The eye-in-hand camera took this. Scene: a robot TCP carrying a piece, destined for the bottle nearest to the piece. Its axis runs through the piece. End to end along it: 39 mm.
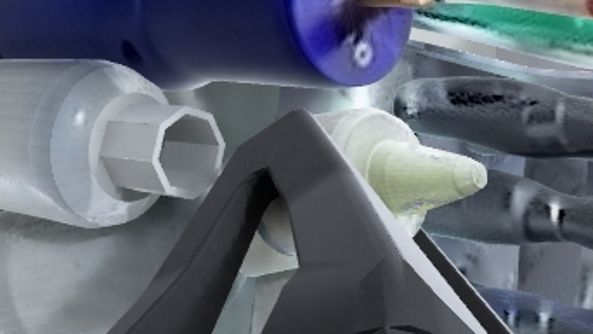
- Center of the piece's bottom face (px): (293, 187)
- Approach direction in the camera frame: [-0.66, 0.10, 0.75]
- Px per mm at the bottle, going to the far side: 4.0
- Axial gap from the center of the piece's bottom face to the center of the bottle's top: 31.0 mm
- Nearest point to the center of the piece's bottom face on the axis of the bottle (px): (299, 163)
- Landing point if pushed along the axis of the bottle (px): (182, 173)
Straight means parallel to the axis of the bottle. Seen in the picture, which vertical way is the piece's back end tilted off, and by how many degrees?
Up, 9°
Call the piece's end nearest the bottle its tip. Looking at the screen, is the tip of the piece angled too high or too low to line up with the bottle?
Too low
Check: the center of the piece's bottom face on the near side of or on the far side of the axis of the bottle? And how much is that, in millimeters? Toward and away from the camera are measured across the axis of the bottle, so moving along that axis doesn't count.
Near side, 1.1 mm
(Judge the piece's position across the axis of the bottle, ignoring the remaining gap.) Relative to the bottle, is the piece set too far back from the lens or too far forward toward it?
Too far forward toward the lens, 1.1 mm.
